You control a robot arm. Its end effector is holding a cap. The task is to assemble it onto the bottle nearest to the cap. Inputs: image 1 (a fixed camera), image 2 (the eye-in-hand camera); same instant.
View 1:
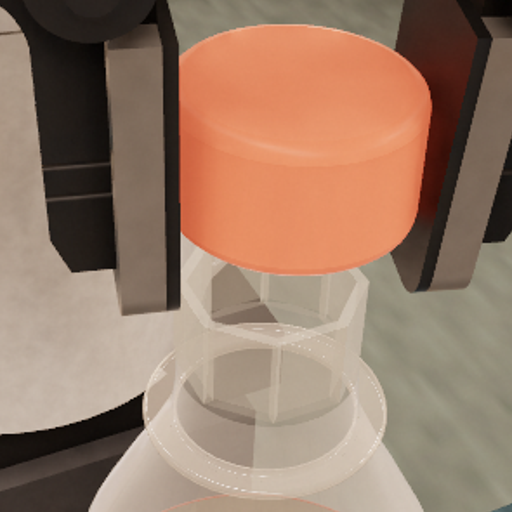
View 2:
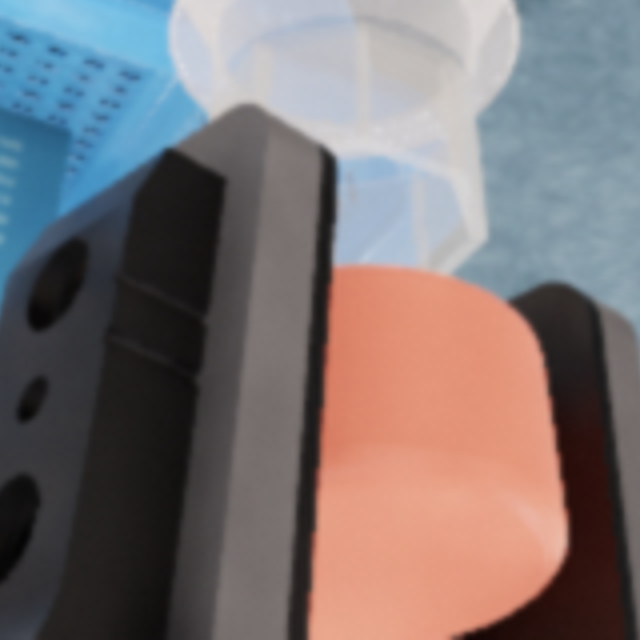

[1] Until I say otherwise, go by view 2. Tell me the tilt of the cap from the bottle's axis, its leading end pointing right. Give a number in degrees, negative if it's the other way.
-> -1.0

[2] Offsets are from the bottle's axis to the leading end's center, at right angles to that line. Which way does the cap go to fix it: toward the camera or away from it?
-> Toward the camera, 2 mm.

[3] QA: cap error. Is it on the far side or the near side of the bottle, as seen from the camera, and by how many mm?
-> Far side, 2 mm

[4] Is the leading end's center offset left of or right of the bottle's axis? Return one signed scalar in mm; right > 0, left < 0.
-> 1

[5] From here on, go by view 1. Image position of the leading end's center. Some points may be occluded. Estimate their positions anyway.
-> (291, 206)

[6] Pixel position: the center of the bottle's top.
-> (272, 281)

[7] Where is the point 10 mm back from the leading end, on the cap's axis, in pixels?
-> (295, 132)

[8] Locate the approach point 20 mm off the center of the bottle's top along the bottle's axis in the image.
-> (281, 143)

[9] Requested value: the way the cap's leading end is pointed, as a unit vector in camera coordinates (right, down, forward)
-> [-0.07, 0.77, 0.64]

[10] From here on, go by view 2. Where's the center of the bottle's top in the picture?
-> (345, 231)

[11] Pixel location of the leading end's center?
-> (354, 365)

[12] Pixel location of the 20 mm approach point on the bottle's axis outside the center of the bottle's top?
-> (349, 455)

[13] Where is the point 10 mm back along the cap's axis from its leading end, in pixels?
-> (358, 485)

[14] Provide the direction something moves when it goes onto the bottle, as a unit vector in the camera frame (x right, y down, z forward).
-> [-0.05, -0.70, 0.71]

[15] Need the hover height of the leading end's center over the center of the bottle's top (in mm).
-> 12

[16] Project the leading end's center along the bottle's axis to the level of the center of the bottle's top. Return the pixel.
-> (352, 242)

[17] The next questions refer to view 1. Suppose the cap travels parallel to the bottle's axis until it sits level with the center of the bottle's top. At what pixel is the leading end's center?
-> (285, 284)

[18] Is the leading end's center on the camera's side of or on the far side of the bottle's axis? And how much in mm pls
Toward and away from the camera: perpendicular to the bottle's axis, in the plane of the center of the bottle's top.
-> 0 mm

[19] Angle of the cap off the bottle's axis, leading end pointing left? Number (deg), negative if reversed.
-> -0.6

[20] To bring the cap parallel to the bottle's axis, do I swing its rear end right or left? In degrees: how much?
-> 0.6 degrees right
